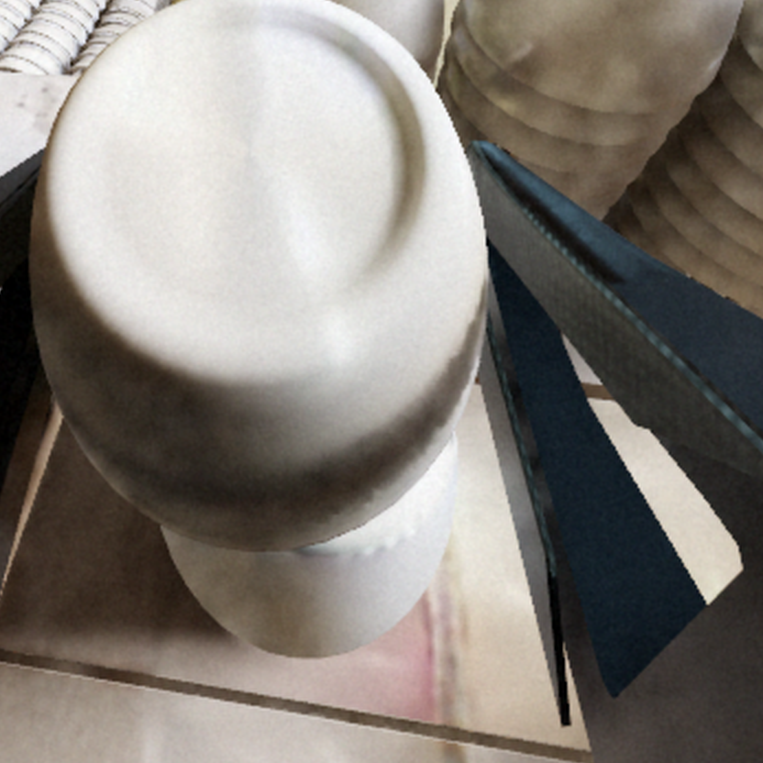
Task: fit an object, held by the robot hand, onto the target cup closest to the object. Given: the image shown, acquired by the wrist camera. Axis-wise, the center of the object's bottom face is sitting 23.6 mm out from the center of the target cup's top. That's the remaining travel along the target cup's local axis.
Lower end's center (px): [264, 267]
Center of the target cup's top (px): [314, 392]
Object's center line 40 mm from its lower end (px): [252, 172]
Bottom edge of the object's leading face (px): [262, 553]
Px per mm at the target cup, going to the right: 5.6
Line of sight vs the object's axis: 13.9°
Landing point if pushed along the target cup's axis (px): [265, 313]
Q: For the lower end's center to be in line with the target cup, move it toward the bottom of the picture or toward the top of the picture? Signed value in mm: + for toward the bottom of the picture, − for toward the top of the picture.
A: 13
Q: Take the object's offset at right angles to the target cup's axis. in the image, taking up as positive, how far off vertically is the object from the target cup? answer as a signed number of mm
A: +13 mm
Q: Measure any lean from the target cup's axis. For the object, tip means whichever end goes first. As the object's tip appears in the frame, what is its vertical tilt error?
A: Tip tilted up
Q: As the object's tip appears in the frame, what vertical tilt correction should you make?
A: Tip tilted down
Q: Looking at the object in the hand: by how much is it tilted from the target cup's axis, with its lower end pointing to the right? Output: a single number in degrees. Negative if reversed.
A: 1.3
